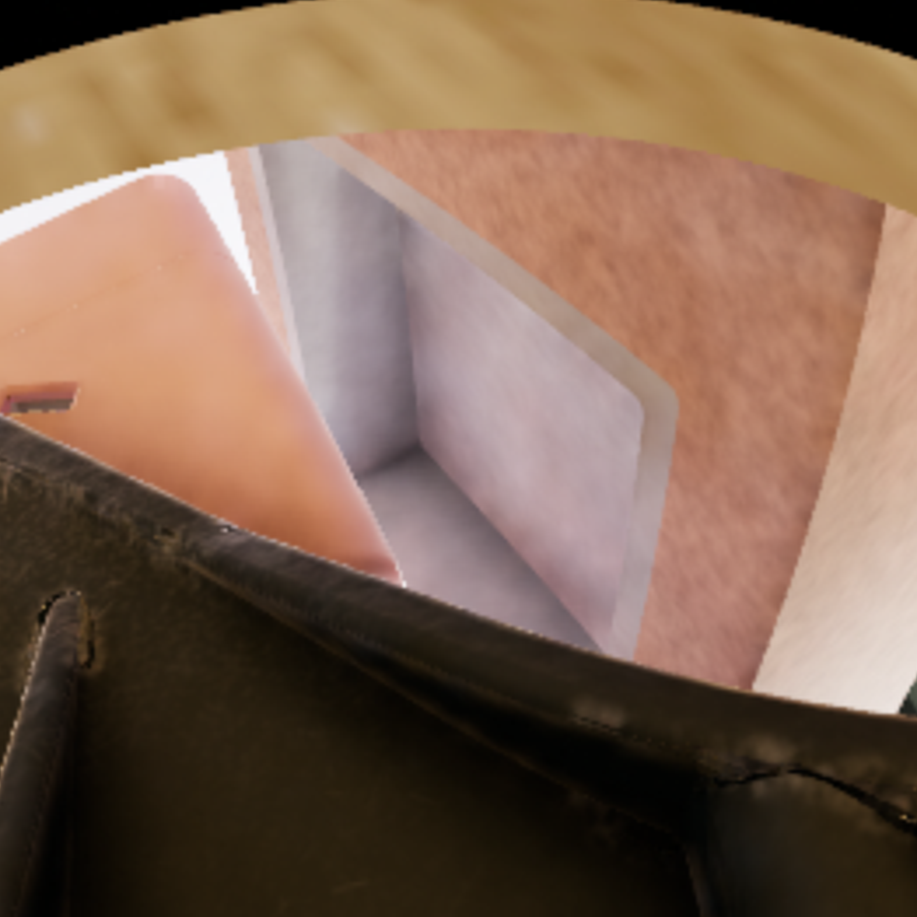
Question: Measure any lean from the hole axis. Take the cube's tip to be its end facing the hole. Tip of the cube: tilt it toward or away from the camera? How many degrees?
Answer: Away, 12.1°
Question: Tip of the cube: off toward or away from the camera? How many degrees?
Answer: Toward, 12.1°
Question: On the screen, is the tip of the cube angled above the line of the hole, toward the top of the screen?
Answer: No
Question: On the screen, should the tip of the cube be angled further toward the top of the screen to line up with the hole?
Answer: Yes
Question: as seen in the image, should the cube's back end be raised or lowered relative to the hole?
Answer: it should be lowered.
